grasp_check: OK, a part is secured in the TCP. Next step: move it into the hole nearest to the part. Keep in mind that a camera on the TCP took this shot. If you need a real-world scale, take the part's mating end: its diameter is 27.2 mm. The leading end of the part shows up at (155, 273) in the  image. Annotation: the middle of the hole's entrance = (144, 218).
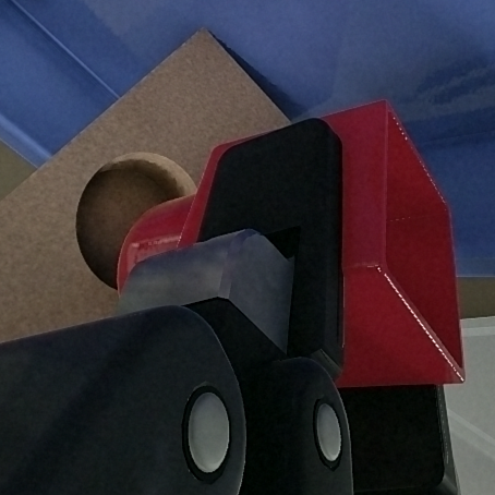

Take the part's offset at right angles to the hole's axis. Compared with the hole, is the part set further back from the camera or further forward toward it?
Further forward

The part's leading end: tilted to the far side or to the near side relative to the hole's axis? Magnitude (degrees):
22° to the near side

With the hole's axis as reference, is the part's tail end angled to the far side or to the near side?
far side

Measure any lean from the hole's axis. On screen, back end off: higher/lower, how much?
Lower, 9°

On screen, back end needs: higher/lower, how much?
Higher, 9°

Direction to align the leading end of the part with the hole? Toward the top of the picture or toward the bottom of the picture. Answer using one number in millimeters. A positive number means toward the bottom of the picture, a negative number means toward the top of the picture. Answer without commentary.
-11
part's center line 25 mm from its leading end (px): (257, 257)
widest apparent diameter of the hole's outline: 142 px
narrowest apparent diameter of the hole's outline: 128 px
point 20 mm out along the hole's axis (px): (183, 199)
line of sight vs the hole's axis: 25°
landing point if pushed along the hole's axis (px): (132, 281)
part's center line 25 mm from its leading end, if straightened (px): (216, 254)
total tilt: 23°
